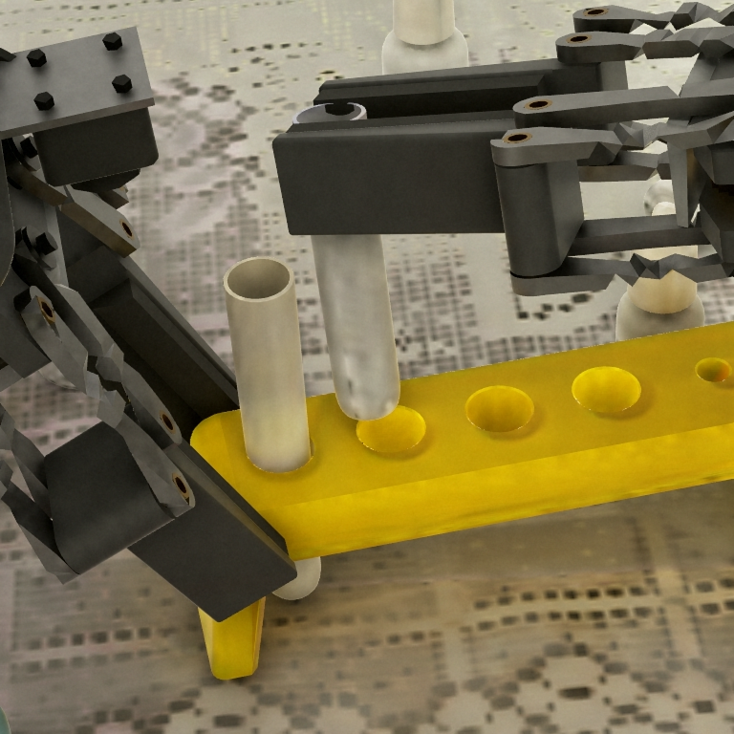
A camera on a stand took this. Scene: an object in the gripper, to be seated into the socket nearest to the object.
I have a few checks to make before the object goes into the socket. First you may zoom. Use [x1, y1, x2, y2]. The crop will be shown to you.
[200, 190, 550, 540]
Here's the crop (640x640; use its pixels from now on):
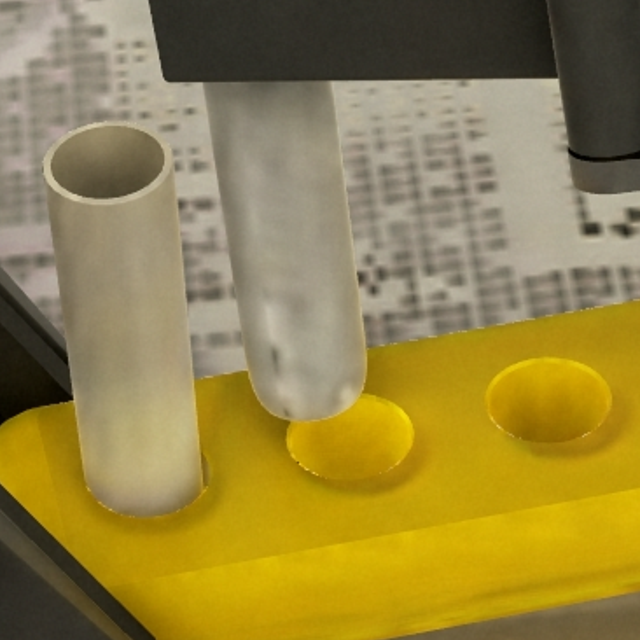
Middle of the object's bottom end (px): [313, 405]
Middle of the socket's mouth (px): [350, 436]
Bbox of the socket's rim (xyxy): [290, 395, 410, 477]
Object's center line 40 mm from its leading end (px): [273, 127]
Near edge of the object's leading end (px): [313, 427]
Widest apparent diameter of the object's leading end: 99 px
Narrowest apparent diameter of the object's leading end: 44 px
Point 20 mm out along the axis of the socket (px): [343, 322]
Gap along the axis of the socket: 5.1 mm
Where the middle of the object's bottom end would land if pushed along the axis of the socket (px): [314, 433]
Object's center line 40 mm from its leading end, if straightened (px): [298, 170]
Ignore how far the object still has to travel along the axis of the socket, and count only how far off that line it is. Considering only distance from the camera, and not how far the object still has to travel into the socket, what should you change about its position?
Move it closer to the camera
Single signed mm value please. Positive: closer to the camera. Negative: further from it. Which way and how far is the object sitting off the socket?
-0.9
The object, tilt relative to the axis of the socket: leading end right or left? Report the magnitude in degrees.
Right, 4.0°
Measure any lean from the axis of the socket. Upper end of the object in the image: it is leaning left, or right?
left
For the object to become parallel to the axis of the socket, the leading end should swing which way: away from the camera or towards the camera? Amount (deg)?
Away, 16.3°
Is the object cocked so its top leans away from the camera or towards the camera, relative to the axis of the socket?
Away
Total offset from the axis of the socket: 4.7 mm
